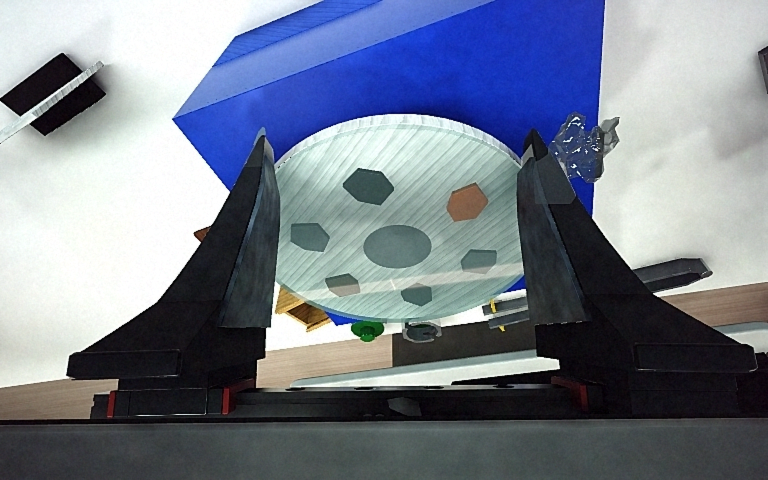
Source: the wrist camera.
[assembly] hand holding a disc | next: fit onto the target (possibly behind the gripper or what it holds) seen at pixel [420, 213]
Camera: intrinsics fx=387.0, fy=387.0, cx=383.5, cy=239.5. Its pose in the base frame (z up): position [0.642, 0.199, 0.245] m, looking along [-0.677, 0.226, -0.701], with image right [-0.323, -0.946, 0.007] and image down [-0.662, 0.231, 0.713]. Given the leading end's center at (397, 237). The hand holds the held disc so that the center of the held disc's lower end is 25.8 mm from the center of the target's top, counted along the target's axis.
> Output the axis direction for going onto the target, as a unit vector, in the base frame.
[0.00, 0.00, -1.00]
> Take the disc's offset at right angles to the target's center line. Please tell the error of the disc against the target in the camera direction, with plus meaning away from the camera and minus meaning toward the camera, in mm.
-9 mm
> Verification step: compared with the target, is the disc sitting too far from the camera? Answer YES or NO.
NO
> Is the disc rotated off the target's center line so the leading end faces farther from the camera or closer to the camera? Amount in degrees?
3.5° closer
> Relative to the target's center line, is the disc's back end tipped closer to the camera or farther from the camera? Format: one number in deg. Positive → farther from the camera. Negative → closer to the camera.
3.5
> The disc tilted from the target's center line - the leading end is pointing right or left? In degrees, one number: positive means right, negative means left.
0.8
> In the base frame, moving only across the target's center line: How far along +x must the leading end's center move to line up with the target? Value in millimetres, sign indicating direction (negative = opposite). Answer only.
-12
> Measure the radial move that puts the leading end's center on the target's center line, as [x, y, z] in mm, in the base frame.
[-11.9, -9.4, 0.0]
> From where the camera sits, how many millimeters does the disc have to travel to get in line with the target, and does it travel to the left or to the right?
12 mm, to the right
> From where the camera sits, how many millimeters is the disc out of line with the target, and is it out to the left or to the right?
12 mm, to the left
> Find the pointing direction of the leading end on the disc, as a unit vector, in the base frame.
[0.06, -0.03, -1.00]
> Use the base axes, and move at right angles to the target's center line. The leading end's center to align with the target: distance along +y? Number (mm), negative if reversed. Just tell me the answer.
-9
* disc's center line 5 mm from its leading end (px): (397, 246)
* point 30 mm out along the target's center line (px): (424, 256)
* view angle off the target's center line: 41.9°
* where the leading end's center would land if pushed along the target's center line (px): (395, 200)
